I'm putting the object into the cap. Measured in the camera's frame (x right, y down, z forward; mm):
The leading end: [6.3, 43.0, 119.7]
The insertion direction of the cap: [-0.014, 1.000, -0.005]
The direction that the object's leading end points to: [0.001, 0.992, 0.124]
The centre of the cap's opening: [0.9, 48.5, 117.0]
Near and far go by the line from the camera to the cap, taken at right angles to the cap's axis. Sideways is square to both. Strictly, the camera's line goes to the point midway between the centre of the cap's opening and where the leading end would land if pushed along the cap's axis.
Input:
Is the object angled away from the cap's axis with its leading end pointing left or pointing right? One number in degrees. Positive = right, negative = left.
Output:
1
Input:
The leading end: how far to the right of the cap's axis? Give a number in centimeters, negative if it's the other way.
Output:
0.52
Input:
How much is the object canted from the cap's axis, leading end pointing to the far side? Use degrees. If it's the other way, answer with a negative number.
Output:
7
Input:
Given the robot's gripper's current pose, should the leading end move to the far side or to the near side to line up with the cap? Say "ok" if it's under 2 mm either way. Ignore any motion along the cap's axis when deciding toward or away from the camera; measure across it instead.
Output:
near side
